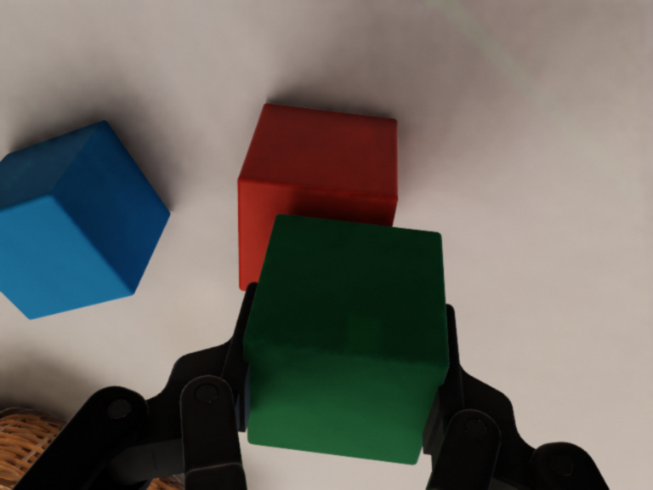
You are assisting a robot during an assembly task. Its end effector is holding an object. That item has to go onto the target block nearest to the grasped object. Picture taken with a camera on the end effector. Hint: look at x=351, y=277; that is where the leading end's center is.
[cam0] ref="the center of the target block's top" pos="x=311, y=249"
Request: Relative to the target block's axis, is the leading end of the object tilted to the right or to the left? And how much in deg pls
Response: right, 0.8 deg
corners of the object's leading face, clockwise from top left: x=276, y=211, x=442, y=230, x=415, y=335, x=275, y=317
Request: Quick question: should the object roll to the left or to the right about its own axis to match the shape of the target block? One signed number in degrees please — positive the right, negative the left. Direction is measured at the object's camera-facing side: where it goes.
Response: 1.3
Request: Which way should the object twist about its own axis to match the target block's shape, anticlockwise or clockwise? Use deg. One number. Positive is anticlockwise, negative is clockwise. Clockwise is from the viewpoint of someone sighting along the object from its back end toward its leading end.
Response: -1.3
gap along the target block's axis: 6.3 mm
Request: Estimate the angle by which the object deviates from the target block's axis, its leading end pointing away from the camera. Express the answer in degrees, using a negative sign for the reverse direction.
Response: -0.8
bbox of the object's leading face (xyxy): [275, 211, 442, 335]
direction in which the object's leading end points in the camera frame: [0.10, -0.66, 0.74]
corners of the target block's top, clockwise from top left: x=236, y=178, x=399, y=198, x=376, y=309, x=237, y=292
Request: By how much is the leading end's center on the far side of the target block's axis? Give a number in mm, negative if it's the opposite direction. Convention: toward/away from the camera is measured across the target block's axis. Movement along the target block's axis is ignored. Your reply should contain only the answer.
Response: 4.6
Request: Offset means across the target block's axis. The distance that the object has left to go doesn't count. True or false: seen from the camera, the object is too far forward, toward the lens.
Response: False
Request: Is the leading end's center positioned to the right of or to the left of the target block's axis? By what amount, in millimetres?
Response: right, 14.1 mm
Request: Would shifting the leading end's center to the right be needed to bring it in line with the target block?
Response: no
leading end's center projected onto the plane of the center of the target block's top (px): x=352, y=264
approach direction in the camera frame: [0.09, -0.65, 0.75]
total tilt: 1.1 deg
